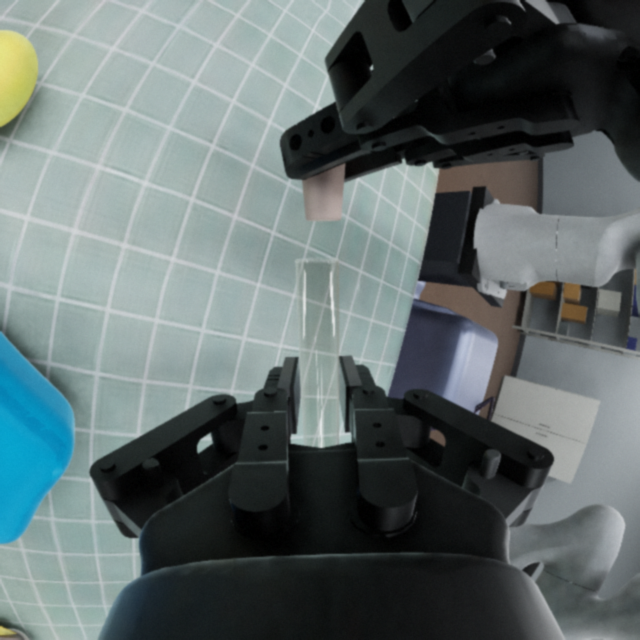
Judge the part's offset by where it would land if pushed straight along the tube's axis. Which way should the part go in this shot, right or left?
It should go left.
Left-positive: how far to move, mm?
3.2 mm
